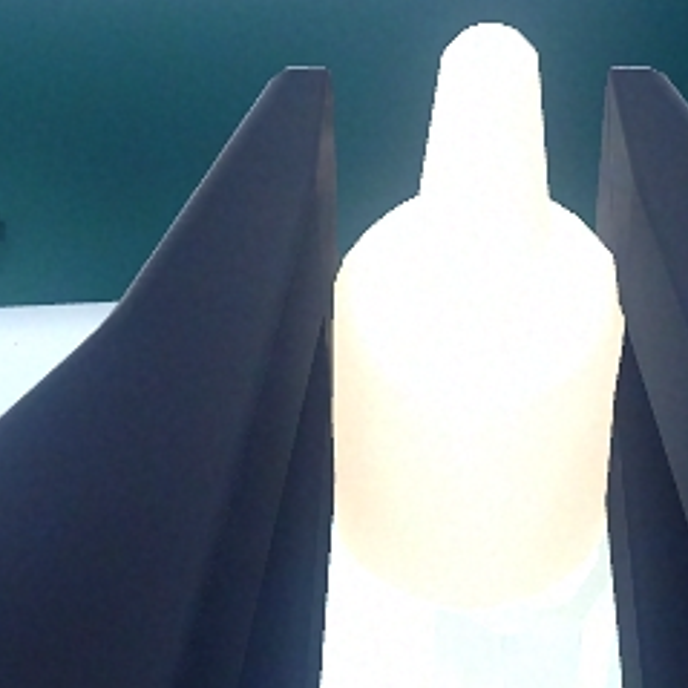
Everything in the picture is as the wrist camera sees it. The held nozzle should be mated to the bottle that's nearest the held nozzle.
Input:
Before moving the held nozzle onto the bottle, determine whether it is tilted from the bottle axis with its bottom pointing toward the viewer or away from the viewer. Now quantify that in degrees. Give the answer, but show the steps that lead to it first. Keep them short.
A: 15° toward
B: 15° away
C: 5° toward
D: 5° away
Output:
Bottom at [470, 498]
30 mm back along its center line: [471, 131]
If it were straight, that would be at [479, 169]
The difference has a component of 39.1 px away from the viewer
At about 14.36 px/mm, that's 39.1 / 14.36 = 2.7 mm
Its top leans asin(2.7 / 30) = 5° that way, so its bottom points toward the viewer
So: C

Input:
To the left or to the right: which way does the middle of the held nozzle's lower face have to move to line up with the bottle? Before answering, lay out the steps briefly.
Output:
Bottom at [470, 498], bottle at [517, 546]
Gap along the axis ≈ 5.6 mm
Pushed straight on, it lands at [469, 546]
Its miss has a component of 48.0 px to the left
Scale that way ≈ 15.76 px/mm
Offset = 48.0 / 15.76 = 3.0 mm
So: right

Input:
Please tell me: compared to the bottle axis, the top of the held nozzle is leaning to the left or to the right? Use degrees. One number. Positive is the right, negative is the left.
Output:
-1

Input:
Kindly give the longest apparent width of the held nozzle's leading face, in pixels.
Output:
278 px

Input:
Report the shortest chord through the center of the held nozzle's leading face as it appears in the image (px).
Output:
217 px

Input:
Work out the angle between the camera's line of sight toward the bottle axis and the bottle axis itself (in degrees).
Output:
32°

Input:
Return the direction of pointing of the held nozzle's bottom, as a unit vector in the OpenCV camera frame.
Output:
[0.00, 0.71, 0.70]

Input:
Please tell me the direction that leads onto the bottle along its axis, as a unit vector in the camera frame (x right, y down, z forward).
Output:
[-0.01, 0.64, 0.77]

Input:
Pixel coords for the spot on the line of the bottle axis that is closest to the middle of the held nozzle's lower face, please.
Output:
[520, 497]

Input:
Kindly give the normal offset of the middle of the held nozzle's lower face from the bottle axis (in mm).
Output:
3.1 mm
